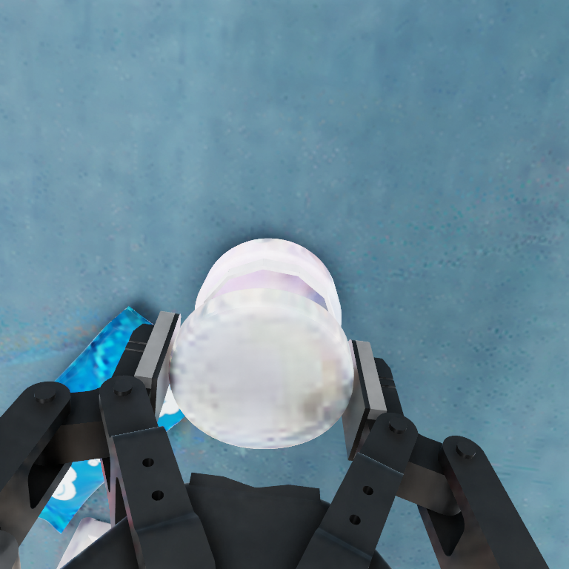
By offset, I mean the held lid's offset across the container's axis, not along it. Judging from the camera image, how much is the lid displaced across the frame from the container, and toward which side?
0.7 mm toward the left

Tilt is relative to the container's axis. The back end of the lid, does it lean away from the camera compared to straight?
Yes

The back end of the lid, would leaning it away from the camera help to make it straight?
No

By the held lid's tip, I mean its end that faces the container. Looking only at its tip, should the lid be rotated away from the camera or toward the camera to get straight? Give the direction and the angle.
Away from the camera, 7°

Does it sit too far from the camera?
No.

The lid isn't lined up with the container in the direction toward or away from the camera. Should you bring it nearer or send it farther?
Farther
